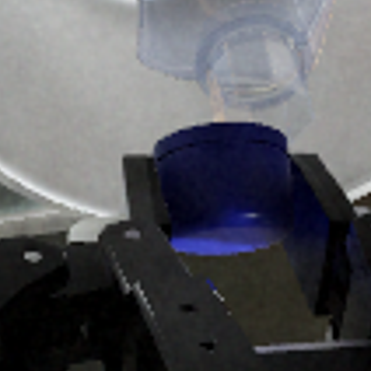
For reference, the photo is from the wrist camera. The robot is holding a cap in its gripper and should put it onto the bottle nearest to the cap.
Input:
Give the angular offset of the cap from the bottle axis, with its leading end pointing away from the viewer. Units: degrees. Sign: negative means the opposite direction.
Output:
-21
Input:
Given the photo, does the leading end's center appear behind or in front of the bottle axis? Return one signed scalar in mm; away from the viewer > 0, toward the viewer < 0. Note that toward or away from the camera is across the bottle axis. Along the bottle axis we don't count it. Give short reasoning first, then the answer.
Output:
Leading end at (219, 148), bottle at (265, 119)
Gap along the axis ≈ 11.6 mm
Pushed straight on, it lands at (215, 113)
Its miss has a component of 14.8 px toward the viewer
Scale that way ≈ 2.88 px/mm
Offset = 14.8 / 2.88 = 5.1 mm
Answer: -5.1
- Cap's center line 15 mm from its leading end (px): (224, 211)
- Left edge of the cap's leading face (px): (152, 156)
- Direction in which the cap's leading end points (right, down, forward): [0.01, -0.91, 0.42]
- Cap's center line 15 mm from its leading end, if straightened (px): (226, 199)
